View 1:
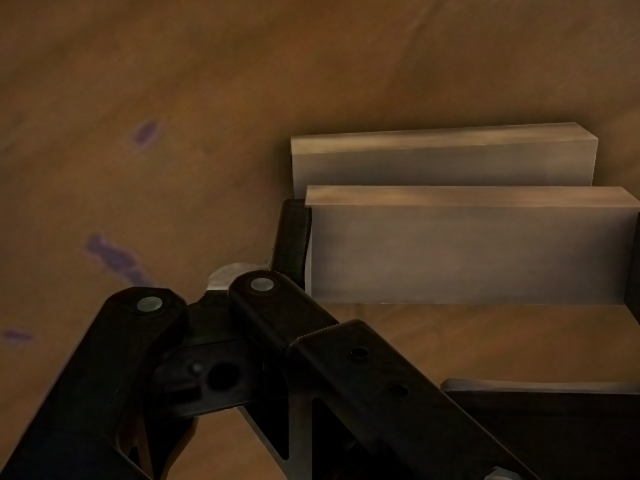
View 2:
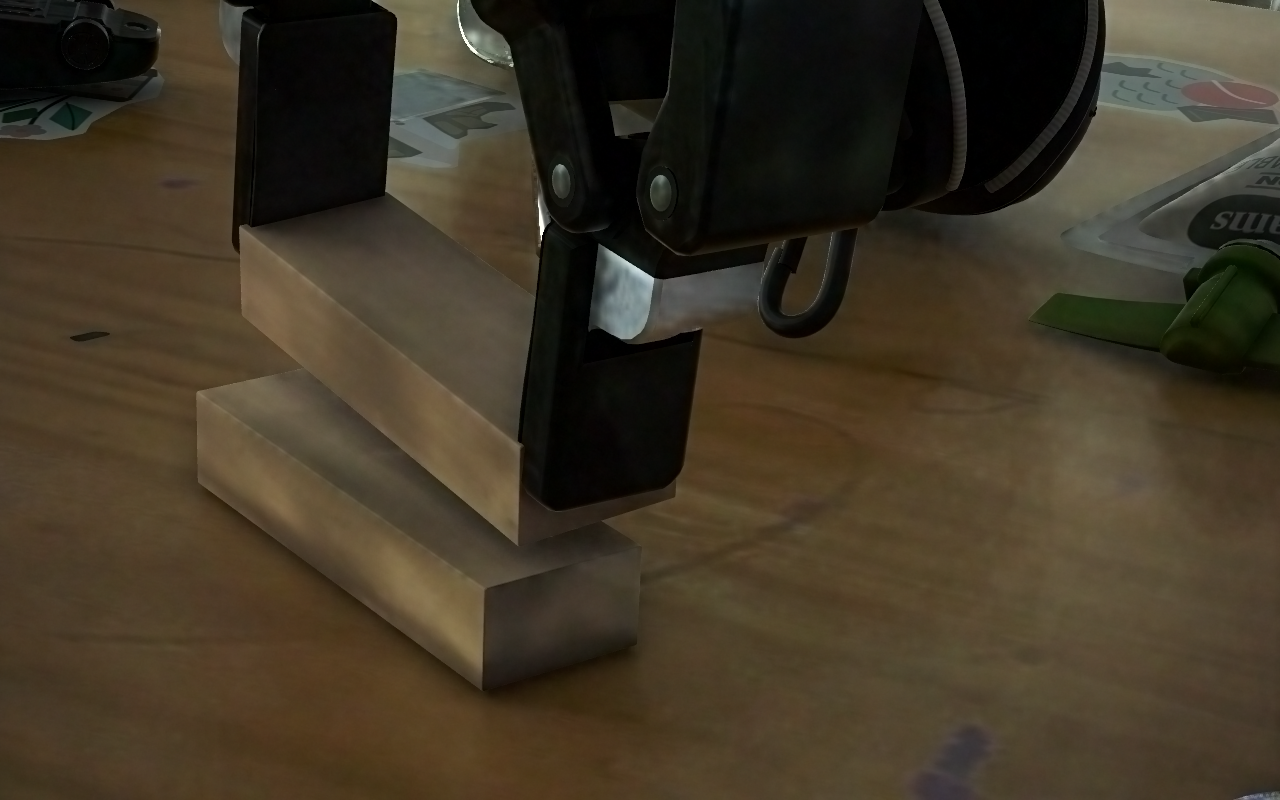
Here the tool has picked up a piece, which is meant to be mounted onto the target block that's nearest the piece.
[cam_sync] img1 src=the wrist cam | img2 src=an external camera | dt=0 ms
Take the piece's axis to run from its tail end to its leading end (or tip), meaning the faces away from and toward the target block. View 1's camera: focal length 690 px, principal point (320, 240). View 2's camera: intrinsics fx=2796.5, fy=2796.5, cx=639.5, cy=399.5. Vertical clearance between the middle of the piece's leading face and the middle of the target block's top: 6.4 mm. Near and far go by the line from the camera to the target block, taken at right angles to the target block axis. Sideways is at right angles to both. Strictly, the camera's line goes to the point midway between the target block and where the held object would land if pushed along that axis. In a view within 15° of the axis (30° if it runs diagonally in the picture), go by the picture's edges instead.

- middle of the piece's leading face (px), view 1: (459, 233)
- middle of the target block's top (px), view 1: (444, 193)
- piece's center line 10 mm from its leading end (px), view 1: (466, 248)
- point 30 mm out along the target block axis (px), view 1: (476, 246)
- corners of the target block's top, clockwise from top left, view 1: (289, 152), (600, 137), (586, 230), (294, 246)
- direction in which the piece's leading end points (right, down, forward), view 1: [0.02, -0.38, 0.93]
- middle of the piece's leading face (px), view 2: (447, 402)
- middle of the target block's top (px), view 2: (407, 463)
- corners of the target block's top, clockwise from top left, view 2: (192, 390), (343, 358), (646, 545), (484, 590)
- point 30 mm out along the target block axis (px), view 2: (410, 256)
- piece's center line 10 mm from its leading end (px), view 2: (447, 337)
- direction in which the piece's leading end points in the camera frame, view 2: [-0.04, 0.88, 0.47]
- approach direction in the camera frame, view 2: [-0.04, 0.92, 0.38]
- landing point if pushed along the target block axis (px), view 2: (446, 444)
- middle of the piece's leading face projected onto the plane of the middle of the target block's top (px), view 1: (453, 222)
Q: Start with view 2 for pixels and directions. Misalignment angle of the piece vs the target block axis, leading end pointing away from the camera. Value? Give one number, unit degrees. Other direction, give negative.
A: 6
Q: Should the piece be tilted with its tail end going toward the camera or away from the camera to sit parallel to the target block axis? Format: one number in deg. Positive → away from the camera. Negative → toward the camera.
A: 6
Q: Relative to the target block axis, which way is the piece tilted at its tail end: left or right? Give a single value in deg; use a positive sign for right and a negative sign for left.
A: -1
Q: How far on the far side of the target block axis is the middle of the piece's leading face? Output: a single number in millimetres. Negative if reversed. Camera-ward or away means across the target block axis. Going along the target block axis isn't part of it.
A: 7
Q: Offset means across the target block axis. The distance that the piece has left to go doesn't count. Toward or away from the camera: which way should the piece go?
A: Toward the camera
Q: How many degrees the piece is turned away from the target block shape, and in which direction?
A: 2° clockwise
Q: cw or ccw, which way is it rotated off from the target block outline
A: cw
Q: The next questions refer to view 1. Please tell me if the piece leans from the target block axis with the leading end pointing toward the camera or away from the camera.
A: away
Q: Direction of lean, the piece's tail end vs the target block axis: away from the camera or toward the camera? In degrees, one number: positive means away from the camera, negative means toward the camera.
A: -6
